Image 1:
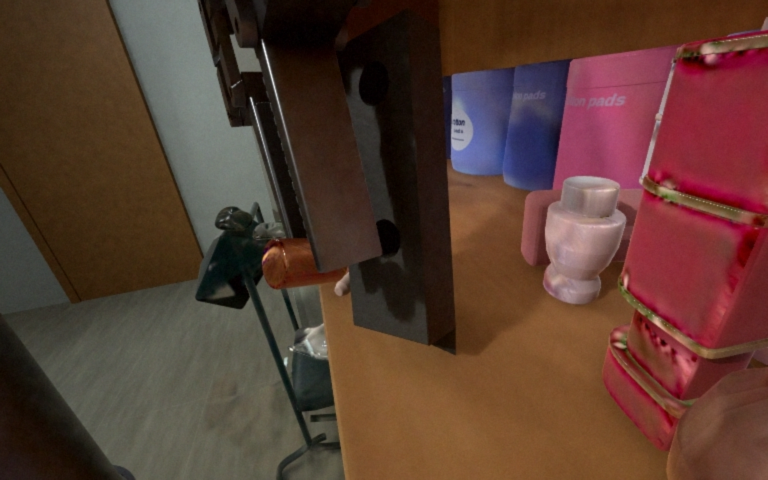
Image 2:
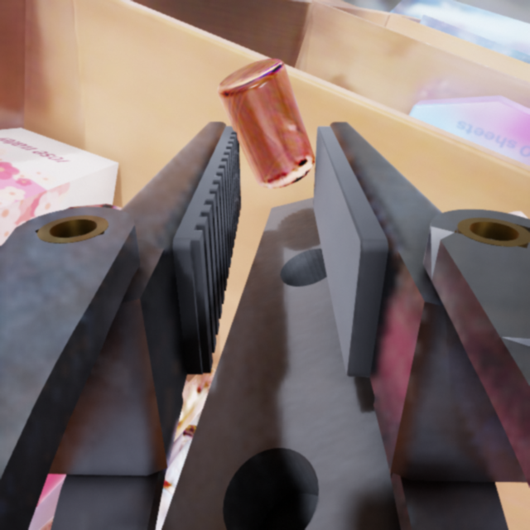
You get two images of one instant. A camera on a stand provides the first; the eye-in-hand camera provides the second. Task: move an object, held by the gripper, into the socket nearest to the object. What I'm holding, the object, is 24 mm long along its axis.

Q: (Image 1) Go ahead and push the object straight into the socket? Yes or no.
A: No. Tilt the object's back end 8° toward the bottom of the picture, pivoting on its leading end. Shift the object 3.8 mm toward the top of the picture and 2.7 mm nearer to the camera. Then push it straight in.
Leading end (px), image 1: (335, 260)
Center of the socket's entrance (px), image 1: (385, 239)
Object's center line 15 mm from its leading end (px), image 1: (299, 262)
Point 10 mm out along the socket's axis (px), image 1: (368, 242)
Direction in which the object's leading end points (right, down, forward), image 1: [0.67, 0.00, 0.74]
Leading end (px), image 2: (285, 171)
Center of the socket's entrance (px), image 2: (308, 266)
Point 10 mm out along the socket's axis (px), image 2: (296, 235)
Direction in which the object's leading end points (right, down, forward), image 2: [0.35, 0.71, 0.61]
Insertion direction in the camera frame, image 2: [0.35, 0.79, 0.50]
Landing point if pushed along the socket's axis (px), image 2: (316, 256)
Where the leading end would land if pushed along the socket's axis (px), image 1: (382, 248)
